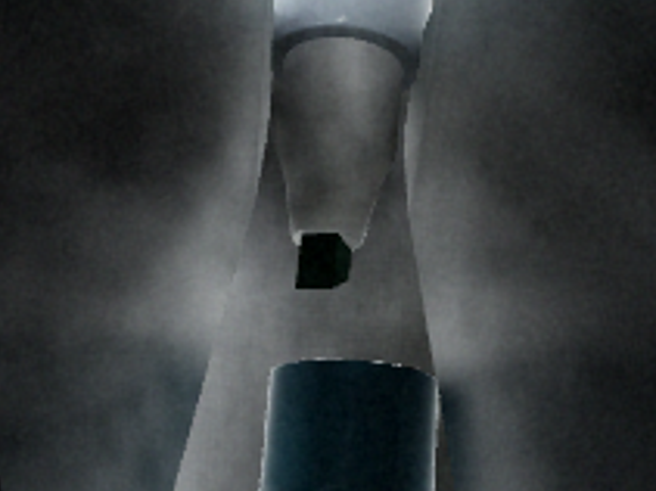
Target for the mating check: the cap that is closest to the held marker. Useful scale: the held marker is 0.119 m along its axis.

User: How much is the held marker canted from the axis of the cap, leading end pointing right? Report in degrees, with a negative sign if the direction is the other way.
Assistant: -0.7

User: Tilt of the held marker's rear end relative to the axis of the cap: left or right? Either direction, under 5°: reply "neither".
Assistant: neither

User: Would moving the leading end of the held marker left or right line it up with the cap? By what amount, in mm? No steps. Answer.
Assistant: right, 3.5 mm

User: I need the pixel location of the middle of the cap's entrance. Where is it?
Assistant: [354, 377]

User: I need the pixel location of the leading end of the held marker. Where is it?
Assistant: [319, 293]

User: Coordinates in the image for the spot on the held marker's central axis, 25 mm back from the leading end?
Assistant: [342, 49]

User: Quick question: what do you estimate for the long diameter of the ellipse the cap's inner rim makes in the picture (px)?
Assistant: 149 px

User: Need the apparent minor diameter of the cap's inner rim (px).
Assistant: 30 px

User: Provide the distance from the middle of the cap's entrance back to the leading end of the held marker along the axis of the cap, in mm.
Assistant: 7.2 mm

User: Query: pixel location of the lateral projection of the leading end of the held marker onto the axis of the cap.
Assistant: [359, 295]

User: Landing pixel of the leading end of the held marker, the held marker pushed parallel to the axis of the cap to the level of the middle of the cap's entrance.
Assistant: [312, 374]

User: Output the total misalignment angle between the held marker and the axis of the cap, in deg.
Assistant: 0.7°
